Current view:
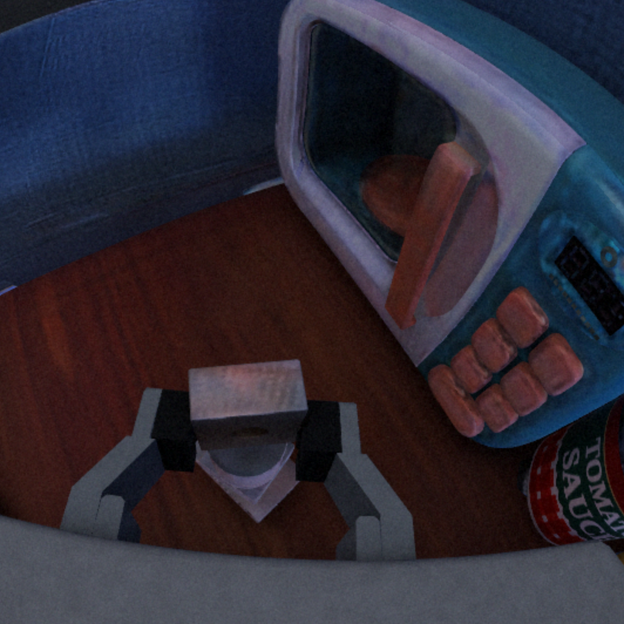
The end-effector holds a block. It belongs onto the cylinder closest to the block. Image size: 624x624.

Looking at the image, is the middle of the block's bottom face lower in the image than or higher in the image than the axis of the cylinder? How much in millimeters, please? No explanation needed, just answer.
lower, 0.5 mm
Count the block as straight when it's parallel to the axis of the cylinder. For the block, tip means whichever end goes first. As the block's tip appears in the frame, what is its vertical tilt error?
Tip tilted down
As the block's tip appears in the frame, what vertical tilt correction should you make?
Tip tilted up
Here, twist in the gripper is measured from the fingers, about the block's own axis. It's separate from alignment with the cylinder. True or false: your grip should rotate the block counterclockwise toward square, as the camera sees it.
False
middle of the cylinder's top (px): (246,436)
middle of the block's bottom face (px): (246,425)
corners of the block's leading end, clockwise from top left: (198,407), (289,399), (295,442), (200,451)
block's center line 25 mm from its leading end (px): (246,394)
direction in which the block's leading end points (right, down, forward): [0.02, 0.46, 0.89]
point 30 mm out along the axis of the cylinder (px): (245,410)
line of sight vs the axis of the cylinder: 14°
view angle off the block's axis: 18°
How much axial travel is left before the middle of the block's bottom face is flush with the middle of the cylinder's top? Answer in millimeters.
Can't tell exactly when looking along the axis: probably 9 to 25 mm. A side view would settle it.
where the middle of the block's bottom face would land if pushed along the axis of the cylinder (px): (246,438)
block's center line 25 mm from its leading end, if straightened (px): (245,398)
